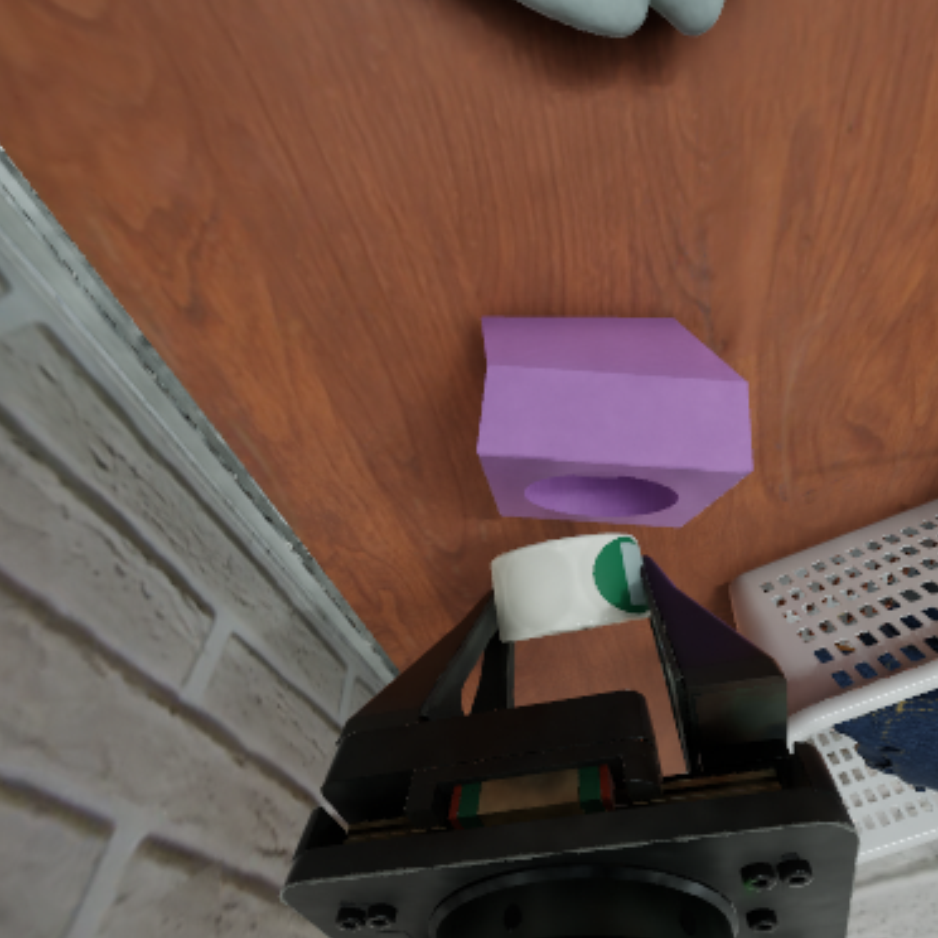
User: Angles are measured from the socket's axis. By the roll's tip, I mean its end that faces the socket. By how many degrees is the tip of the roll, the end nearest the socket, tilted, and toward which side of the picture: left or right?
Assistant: 13° to the left
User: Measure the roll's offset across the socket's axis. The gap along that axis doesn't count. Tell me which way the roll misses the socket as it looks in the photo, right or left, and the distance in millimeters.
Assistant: Left, 12 millimeters
